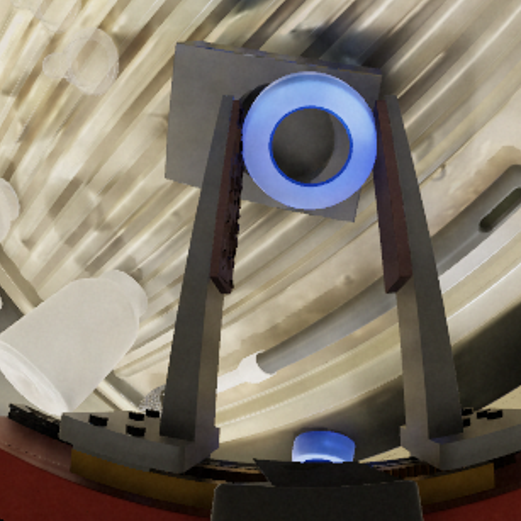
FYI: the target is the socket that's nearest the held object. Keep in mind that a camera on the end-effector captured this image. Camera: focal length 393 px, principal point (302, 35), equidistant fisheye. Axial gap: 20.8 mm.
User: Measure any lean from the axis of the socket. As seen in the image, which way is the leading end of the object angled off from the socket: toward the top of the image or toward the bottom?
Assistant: bottom
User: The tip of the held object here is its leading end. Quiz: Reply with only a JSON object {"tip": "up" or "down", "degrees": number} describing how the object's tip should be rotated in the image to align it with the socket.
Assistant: {"tip": "up", "degrees": 5}
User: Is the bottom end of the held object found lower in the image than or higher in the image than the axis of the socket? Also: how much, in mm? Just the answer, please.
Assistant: 6.9 mm higher
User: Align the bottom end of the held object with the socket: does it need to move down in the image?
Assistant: Yes
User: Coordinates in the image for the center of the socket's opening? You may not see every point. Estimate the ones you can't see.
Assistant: (279, 137)
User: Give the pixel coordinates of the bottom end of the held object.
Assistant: (308, 135)
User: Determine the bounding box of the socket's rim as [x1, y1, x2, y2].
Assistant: [227, 82, 334, 188]
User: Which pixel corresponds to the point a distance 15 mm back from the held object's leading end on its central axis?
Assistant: (310, 143)
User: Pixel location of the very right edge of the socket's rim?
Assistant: (334, 139)
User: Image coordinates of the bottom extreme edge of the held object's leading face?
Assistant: (308, 196)
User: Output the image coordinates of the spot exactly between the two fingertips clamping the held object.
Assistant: (309, 118)
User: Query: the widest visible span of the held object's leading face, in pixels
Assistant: 127
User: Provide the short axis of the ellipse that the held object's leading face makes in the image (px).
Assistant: 123
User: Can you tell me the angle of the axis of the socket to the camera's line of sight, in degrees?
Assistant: 20
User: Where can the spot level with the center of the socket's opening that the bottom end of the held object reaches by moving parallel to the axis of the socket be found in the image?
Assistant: (316, 122)
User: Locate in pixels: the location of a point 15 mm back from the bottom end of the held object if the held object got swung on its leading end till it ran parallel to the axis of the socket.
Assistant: (301, 147)
